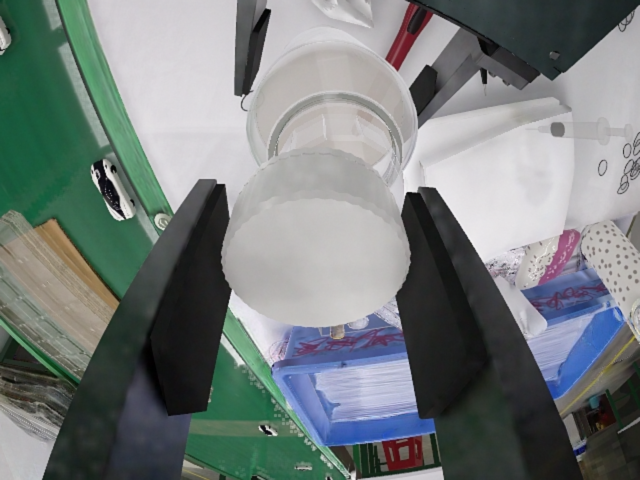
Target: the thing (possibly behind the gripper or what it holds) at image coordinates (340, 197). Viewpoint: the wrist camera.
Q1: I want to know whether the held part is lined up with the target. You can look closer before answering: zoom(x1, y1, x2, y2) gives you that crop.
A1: zoom(140, 50, 440, 350)
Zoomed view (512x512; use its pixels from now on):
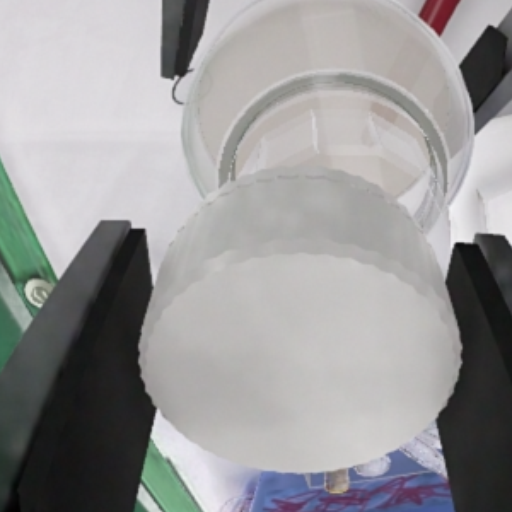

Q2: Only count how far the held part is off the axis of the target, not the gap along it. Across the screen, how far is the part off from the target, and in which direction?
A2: 6 mm to the left

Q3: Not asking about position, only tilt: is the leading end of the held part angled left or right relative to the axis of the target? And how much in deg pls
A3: 0°

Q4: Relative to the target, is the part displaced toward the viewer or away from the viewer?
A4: Away from the viewer

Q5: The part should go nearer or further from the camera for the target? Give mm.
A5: Nearer, 4 mm.

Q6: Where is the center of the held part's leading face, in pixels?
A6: (300, 289)

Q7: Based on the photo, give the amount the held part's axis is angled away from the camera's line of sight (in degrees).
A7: 37°

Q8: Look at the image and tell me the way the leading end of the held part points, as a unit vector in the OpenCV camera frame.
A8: [-0.01, -0.65, 0.76]

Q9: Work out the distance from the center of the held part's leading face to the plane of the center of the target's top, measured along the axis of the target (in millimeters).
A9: 3 mm

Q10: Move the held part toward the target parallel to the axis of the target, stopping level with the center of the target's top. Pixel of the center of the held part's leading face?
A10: (300, 278)
